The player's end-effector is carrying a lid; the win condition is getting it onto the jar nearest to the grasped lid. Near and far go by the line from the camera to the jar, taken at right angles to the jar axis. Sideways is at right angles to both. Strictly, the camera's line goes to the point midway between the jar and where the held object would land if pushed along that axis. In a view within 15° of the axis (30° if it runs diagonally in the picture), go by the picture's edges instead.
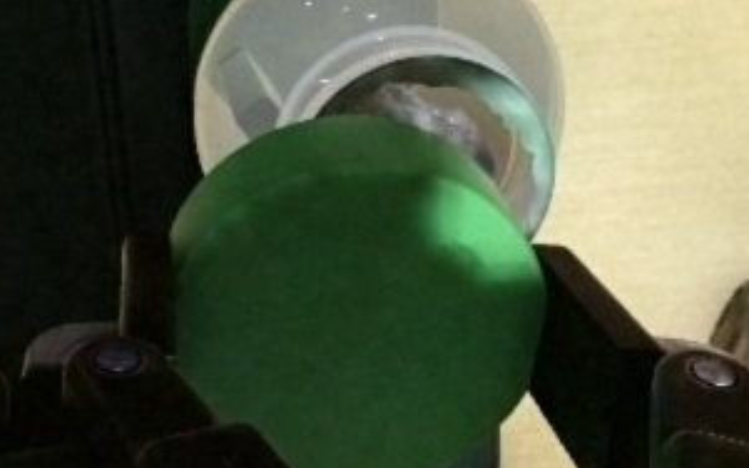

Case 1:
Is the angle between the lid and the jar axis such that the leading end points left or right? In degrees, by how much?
2 degrees right

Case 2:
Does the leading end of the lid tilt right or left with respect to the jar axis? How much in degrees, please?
2 degrees right

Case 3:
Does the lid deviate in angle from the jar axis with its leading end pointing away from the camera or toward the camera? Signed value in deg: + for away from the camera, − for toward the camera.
-4

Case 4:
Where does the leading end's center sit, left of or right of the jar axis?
Left

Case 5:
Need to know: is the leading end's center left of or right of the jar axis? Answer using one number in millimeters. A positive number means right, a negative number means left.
-20.7
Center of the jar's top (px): (423, 185)
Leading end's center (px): (338, 278)
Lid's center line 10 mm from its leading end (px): (348, 310)
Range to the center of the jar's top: 19.0 cm
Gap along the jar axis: 16.5 mm
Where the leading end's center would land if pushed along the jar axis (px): (324, 238)
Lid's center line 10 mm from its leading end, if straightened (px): (348, 306)
